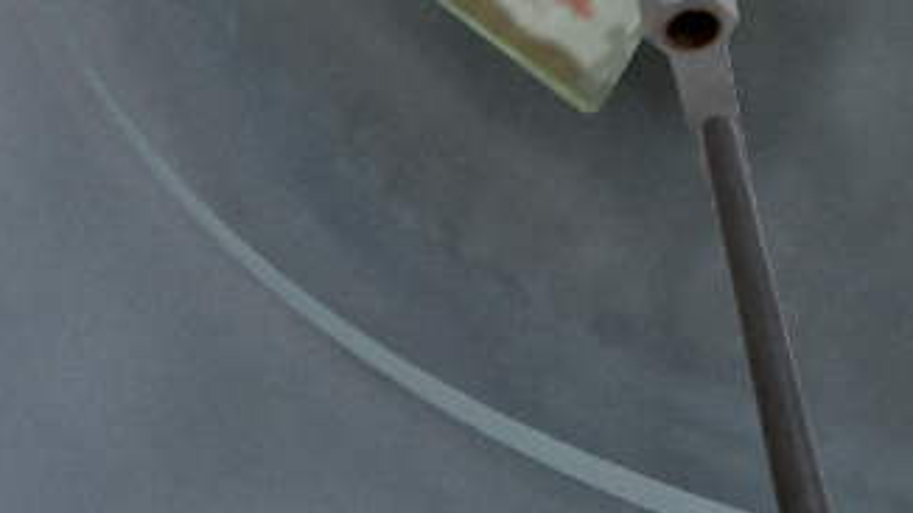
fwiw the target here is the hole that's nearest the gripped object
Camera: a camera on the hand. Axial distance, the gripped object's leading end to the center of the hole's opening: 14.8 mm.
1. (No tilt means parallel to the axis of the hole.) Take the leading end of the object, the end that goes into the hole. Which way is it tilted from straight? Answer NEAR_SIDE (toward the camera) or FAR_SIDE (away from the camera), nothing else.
FAR_SIDE

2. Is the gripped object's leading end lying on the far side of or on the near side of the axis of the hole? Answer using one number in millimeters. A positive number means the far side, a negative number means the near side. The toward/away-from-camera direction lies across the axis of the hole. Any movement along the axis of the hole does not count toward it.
0

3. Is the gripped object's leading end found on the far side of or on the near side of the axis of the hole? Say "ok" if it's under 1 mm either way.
ok

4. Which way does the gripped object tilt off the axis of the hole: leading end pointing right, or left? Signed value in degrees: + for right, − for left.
0

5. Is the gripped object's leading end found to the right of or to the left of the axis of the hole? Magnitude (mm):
0 mm
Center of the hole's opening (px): [692, 29]
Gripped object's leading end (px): [715, 125]
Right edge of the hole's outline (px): [718, 23]
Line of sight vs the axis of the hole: 49°
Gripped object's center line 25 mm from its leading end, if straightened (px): [757, 302]
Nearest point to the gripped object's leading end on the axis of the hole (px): [715, 126]
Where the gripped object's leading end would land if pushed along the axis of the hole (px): [693, 27]
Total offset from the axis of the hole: 0 mm
